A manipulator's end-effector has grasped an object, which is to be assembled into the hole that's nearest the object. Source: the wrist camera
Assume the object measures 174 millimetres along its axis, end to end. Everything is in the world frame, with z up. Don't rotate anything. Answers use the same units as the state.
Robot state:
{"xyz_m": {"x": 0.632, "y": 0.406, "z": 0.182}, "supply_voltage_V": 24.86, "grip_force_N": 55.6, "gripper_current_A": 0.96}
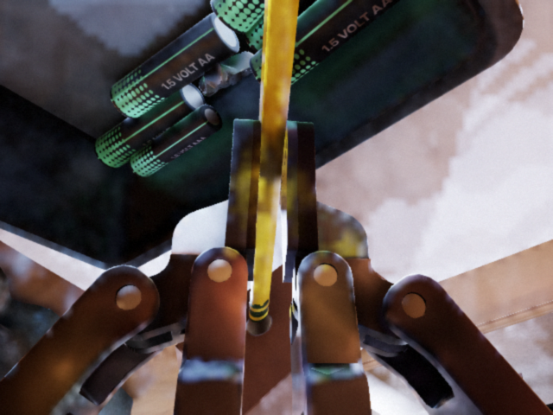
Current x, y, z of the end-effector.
{"x": 0.632, "y": 0.406, "z": 0.182}
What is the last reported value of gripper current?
0.96 A
